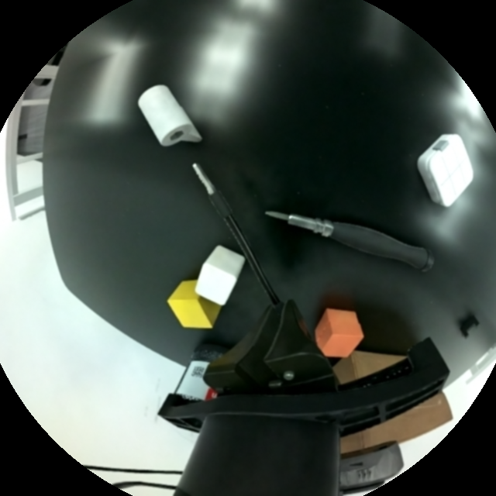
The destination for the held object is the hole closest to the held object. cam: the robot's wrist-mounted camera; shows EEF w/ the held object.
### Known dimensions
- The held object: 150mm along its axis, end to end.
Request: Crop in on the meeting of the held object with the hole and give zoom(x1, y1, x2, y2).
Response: zoom(140, 110, 250, 220)
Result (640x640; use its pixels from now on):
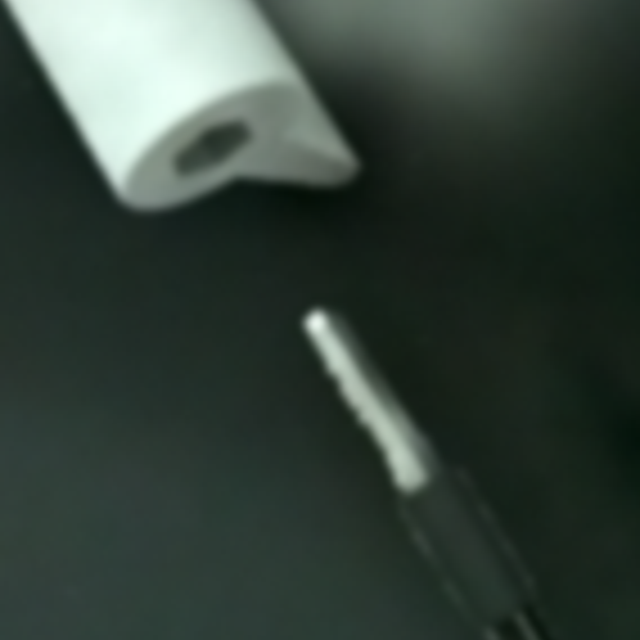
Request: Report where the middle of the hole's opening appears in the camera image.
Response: (214, 147)
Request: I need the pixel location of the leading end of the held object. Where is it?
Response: (318, 316)
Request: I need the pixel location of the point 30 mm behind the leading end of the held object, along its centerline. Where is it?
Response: (474, 568)
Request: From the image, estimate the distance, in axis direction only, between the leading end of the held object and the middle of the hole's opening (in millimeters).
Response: 21.3 mm
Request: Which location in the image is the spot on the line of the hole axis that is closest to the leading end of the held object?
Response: (315, 313)
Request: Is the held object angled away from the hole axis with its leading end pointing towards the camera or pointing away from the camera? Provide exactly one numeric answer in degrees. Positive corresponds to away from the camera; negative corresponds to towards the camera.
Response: 0
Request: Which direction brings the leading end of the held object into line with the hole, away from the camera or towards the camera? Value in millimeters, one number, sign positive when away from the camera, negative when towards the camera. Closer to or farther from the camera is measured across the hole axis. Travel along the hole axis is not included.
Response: -1.8
